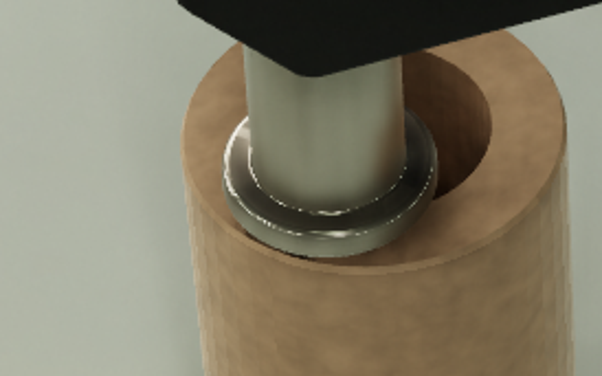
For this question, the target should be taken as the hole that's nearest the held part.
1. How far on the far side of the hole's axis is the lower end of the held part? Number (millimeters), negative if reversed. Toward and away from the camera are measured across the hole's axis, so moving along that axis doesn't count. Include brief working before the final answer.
Bottom at [330, 182], hole at [372, 128]
Gap along the axis ≈ 0.3 mm
Pushed straight in, it lands at [330, 185]
Its miss has a component of 53.3 px to the near side
Scale that way ≈ 8.51 px/mm
Offset = 53.3 / 8.51 = 6.3 mm
Answer: -6.3
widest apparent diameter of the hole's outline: 239 px
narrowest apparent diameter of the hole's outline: 169 px
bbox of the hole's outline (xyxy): [253, 44, 492, 214]
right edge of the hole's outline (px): [491, 119]
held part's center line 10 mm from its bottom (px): [325, 98]
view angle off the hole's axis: 45°
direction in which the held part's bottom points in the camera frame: [0.06, 0.69, 0.72]
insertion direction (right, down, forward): [0.07, 0.69, 0.72]
